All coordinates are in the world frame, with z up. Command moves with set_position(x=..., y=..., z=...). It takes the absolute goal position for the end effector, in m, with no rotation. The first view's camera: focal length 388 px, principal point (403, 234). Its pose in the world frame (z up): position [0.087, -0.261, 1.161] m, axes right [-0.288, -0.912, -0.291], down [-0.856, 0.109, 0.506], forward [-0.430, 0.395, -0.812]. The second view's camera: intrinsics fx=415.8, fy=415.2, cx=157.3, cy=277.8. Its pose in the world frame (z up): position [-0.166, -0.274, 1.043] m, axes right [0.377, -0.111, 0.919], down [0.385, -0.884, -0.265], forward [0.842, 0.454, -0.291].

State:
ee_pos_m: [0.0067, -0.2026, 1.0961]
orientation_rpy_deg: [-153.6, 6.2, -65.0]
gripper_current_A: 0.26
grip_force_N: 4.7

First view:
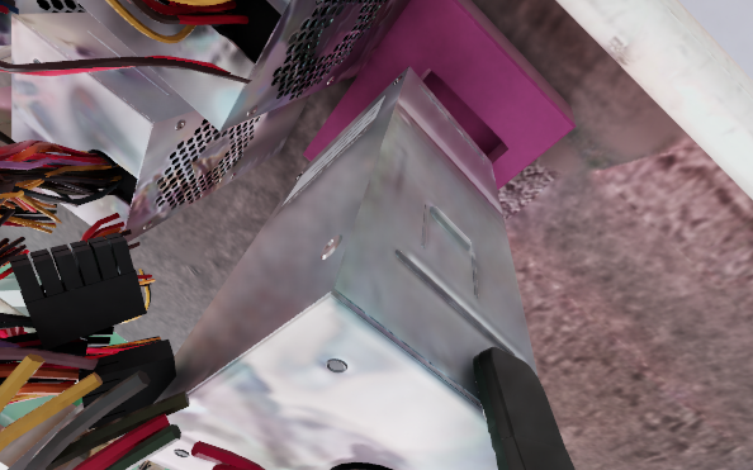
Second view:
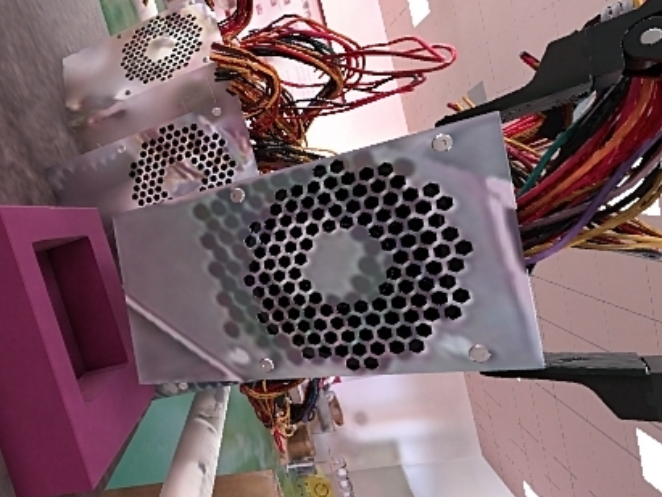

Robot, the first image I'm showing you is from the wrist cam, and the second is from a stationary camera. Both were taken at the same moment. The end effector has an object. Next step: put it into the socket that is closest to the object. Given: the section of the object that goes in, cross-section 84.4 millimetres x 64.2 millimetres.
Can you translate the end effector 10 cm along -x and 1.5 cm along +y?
set_position(x=-0.0933, y=-0.1876, z=1.0961)
